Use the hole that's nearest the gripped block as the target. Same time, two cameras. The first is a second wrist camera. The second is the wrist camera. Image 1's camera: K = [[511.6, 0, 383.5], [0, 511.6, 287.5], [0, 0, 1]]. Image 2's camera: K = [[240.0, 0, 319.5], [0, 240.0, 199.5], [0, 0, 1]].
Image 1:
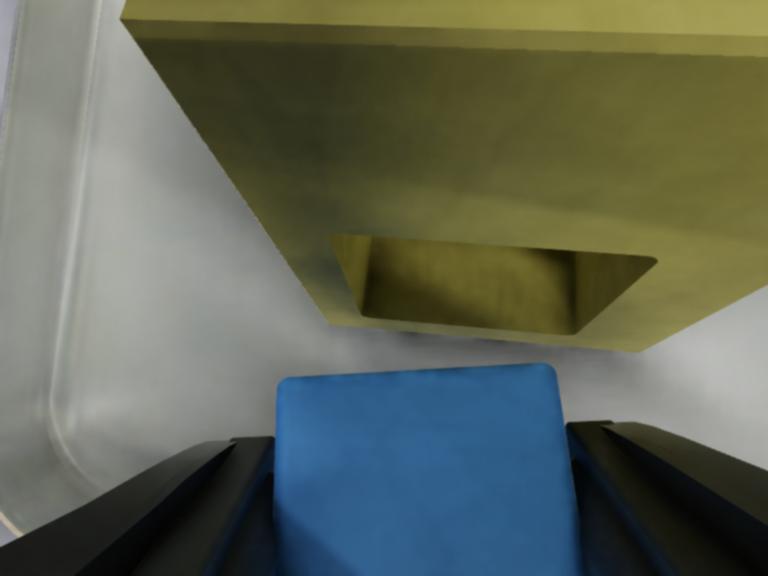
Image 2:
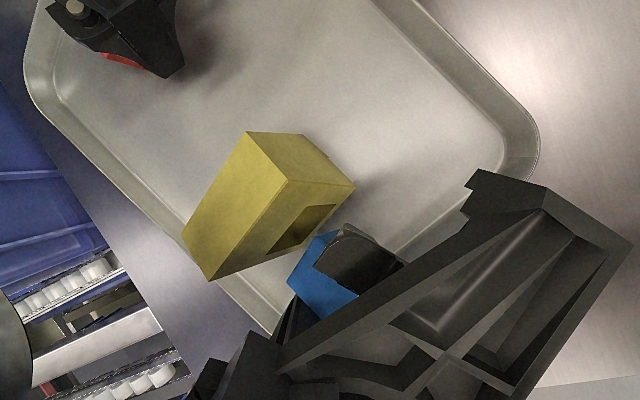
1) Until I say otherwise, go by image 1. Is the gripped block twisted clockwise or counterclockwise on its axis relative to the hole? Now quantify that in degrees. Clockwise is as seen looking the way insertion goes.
counterclockwise, 0.2 degrees
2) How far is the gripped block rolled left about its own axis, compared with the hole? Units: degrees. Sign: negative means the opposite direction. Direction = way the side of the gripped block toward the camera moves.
0.2
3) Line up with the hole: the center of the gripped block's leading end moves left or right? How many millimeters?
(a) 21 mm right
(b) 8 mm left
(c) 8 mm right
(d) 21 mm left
c
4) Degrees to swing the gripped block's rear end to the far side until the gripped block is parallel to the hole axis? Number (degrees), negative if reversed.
0.0
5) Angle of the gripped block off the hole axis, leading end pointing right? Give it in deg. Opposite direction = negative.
-9.0
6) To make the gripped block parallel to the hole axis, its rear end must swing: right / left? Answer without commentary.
left
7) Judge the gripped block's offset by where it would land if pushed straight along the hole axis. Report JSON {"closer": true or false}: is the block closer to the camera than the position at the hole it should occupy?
{"closer": false}
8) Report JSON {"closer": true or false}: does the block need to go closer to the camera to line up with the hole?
{"closer": true}
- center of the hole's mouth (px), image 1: (474, 294)
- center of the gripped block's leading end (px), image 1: (416, 387)
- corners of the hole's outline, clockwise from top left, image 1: (325, 232), (663, 257), (573, 336), (362, 317)
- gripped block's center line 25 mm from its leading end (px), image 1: (426, 557)
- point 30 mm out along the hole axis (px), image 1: (462, 489)
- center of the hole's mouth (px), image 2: (303, 228)
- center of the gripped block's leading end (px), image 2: (313, 253)
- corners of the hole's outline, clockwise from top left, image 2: (306, 205), (337, 203), (300, 243), (264, 255)
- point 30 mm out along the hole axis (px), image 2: (334, 264)
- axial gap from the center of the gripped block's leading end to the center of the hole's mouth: 15 mm
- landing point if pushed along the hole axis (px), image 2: (299, 235)
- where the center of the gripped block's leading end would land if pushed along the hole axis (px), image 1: (424, 298)
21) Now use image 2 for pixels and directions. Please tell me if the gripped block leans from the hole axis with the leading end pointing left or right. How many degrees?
left, 7.8 degrees
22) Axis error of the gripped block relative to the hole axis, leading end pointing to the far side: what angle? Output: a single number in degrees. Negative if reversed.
4.6
